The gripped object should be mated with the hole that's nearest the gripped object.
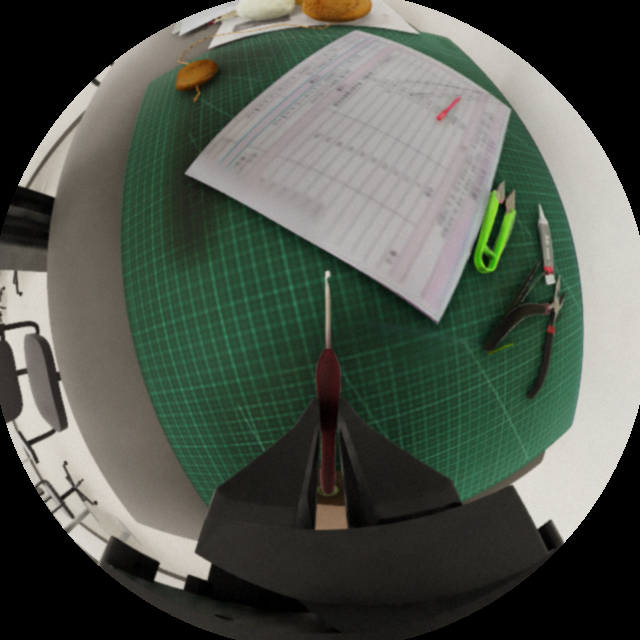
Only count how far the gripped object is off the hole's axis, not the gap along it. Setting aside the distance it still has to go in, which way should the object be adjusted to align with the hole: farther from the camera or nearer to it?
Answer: Farther

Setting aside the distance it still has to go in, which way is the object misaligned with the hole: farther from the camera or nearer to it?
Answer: Nearer

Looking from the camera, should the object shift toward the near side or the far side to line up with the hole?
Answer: Far side

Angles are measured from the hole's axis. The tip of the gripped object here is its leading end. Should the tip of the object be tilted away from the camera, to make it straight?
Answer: No
